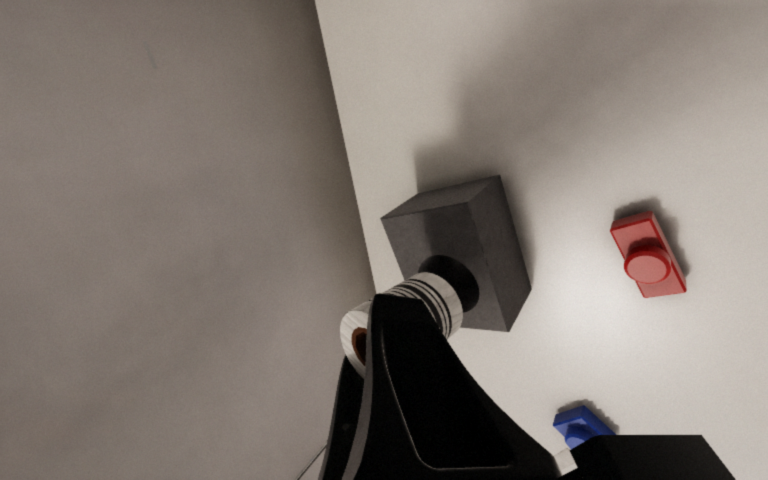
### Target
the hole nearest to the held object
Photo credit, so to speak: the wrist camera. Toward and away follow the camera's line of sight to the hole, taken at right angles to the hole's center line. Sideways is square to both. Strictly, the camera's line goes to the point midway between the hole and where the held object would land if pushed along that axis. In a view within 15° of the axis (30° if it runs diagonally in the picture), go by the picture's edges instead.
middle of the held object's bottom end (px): [432, 304]
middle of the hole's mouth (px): [447, 284]
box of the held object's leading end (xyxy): [405, 272, 462, 336]
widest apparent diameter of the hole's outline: 69 px
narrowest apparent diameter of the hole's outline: 48 px
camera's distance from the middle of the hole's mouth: 19.9 cm
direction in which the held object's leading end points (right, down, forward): [0.67, -0.26, 0.70]
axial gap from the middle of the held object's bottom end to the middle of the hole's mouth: 27.7 mm
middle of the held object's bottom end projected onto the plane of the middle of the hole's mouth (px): [456, 276]
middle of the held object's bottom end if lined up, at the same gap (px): [422, 312]

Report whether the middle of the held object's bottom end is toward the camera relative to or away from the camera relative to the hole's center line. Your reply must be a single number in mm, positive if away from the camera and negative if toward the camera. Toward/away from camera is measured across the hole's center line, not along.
-9.7

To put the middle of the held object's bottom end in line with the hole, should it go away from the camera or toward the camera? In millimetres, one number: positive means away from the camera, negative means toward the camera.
9.7

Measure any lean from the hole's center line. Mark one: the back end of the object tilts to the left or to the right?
left

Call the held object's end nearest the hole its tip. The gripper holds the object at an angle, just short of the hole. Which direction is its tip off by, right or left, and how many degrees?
Right, 10 degrees

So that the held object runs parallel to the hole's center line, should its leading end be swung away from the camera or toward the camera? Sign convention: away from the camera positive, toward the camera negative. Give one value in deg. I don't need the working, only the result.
-5
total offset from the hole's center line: 9.8 mm
